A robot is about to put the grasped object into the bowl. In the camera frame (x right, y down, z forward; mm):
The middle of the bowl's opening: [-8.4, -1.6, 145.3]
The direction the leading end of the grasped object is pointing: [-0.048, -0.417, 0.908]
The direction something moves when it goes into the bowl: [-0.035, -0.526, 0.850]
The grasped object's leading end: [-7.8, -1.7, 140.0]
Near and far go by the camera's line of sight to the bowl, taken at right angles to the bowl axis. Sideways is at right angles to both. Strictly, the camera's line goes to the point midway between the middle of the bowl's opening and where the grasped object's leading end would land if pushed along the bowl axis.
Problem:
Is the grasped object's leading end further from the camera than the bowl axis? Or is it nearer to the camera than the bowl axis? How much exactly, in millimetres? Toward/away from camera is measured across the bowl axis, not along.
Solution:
2.9 mm nearer
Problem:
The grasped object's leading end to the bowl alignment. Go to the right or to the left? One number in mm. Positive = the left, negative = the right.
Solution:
0.3
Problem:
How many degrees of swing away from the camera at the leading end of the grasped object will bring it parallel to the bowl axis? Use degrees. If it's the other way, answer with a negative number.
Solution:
-7
